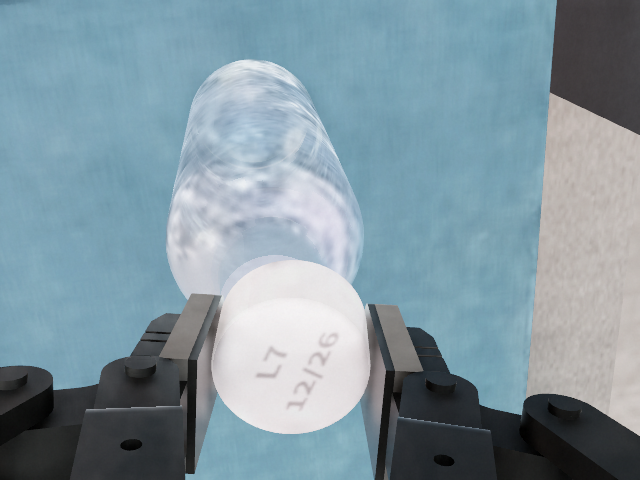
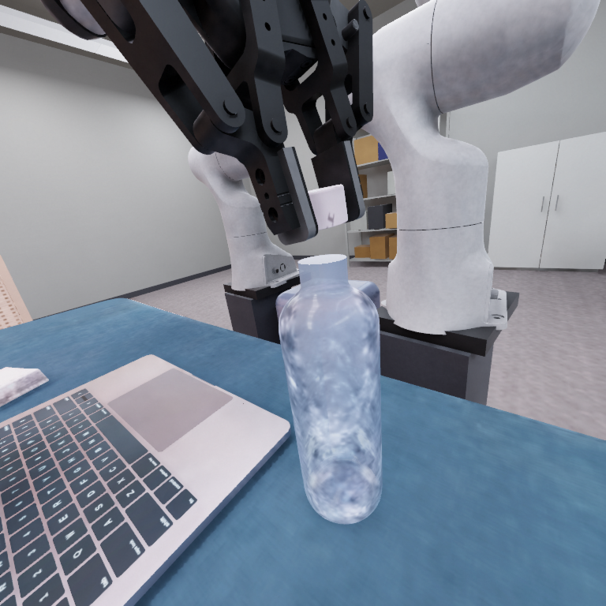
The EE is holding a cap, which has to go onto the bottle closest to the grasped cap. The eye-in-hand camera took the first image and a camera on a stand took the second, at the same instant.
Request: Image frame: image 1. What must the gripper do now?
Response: Tilt the cap's rear end 6 degrees to the right, pivoting on its leading end. Move the cap 3.7 mm to the left and 3.1 mm further from the camera. Then push it straight on.
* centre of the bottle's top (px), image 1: (273, 303)
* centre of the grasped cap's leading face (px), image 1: (293, 325)
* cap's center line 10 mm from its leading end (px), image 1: (292, 350)
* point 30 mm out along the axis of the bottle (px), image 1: (283, 374)
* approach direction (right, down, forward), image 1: [-0.13, -0.40, 0.91]
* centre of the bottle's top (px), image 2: (322, 259)
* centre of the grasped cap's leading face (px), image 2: (317, 225)
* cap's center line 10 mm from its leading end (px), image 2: (314, 206)
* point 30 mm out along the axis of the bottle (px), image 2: (316, 199)
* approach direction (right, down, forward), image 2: [0.12, 0.94, 0.32]
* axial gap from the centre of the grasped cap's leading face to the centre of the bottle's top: 17.0 mm
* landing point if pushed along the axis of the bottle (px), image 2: (320, 257)
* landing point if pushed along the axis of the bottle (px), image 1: (286, 290)

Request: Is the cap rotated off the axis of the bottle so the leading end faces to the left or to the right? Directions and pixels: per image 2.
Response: right
